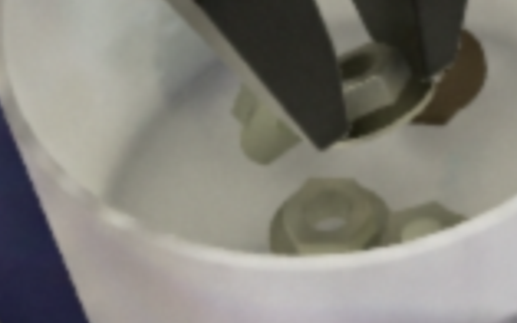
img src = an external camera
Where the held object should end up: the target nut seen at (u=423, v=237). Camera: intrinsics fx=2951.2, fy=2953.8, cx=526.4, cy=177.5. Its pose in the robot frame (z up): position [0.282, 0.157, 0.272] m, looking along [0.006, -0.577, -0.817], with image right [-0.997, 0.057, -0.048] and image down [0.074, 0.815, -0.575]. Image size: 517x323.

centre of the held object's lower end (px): x=374, y=109
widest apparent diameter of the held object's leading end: 135 px
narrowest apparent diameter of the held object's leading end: 56 px
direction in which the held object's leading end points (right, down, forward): [0.37, 0.81, 0.45]
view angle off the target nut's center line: 34 deg
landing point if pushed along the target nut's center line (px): x=389, y=210
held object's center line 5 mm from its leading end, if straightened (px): x=369, y=79
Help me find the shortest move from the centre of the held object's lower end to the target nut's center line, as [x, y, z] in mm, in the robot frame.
[-3.6, 3.8, 0.0]
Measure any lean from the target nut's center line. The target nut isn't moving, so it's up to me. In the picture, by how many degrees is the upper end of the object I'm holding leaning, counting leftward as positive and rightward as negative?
16°
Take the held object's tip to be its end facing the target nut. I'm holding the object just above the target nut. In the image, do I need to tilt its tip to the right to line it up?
No
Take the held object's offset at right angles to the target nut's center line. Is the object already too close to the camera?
No
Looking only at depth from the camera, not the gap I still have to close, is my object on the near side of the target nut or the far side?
It's on the far side.
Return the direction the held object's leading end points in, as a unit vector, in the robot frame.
[-0.31, 0.42, -0.85]
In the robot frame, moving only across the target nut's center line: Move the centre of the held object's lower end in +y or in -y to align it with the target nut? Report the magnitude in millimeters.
+y, 4 mm
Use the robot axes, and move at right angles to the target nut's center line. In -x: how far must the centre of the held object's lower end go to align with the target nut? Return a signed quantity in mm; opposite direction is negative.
4
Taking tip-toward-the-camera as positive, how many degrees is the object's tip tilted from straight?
28 degrees
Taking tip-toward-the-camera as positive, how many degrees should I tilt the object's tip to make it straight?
-28 degrees
